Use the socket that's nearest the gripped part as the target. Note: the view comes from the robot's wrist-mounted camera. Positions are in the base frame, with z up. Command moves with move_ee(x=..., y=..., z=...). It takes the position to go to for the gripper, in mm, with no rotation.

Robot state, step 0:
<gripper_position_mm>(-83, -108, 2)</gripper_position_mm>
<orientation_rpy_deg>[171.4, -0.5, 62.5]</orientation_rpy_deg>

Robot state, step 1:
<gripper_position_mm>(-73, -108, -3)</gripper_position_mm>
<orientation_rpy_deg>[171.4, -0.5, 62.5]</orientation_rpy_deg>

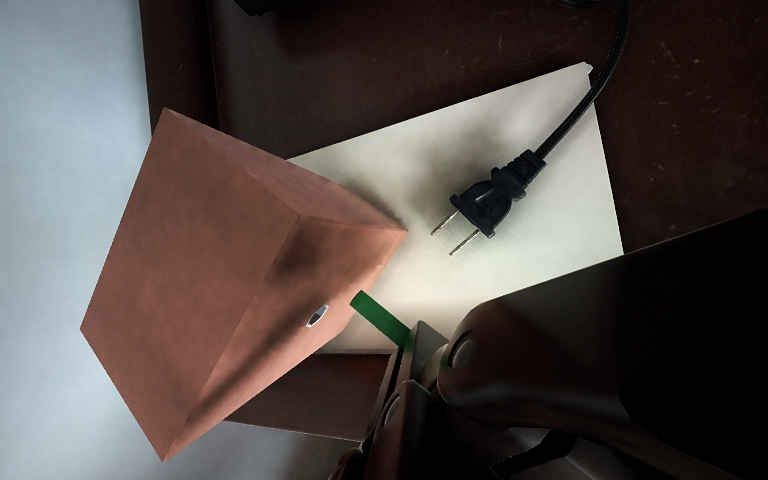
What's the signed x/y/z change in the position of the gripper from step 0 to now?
(10, 0, -5)
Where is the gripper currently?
(-73, -108, -3)
